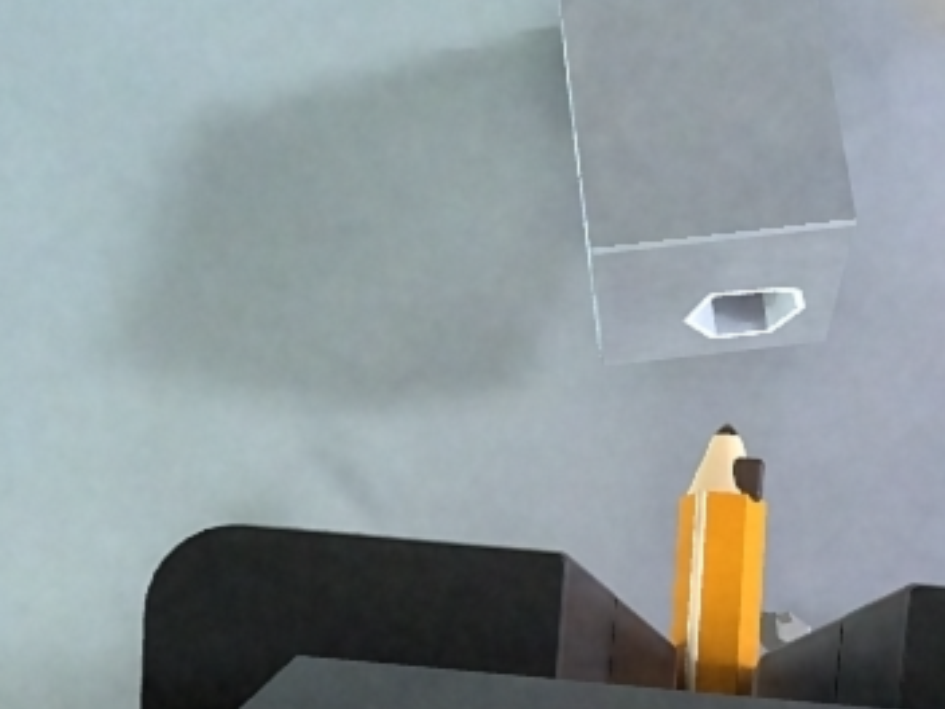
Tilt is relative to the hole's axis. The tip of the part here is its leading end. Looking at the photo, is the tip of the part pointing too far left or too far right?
It's pointing too far right.

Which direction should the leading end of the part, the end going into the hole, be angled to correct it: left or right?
left

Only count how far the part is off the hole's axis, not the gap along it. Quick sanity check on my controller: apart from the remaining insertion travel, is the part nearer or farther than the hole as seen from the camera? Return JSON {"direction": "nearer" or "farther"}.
{"direction": "nearer"}

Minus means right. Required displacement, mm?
-4 mm

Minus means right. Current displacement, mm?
4 mm

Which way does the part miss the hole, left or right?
left

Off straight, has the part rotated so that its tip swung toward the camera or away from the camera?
Toward the camera

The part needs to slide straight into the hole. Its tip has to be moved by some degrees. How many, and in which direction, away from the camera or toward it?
4 degrees, away from the camera.
